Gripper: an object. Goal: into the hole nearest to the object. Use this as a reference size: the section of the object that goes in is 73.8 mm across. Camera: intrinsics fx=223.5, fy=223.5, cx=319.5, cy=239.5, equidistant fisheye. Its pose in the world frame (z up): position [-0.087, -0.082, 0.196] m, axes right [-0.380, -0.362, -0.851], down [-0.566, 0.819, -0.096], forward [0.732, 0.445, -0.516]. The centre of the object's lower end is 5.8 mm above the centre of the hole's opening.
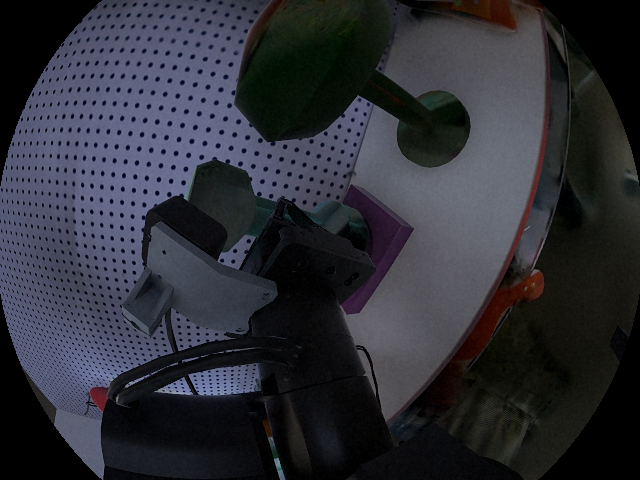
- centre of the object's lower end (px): (347, 239)
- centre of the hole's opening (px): (350, 245)
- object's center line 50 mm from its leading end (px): (316, 231)
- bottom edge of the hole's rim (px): (346, 276)
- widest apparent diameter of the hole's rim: 63 px
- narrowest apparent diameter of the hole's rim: 40 px
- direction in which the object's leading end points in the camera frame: [0.75, 0.17, 0.64]
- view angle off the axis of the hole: 51°
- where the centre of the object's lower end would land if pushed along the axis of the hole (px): (351, 240)
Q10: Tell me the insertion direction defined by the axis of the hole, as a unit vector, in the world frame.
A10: [0.00, 0.00, -1.00]
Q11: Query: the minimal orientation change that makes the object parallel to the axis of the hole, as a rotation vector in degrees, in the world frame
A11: [-9, 5, 0]
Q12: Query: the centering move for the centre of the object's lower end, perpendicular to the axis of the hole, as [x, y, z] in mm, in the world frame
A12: [-3.0, 5.7, 0.0]
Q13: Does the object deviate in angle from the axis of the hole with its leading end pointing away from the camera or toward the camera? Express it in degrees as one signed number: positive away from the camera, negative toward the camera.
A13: 9
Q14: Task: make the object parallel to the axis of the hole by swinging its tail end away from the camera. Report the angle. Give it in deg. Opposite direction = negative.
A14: 9
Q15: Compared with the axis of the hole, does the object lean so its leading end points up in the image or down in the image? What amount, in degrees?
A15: down, 5°
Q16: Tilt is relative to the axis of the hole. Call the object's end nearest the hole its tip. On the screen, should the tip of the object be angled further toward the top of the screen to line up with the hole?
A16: Yes
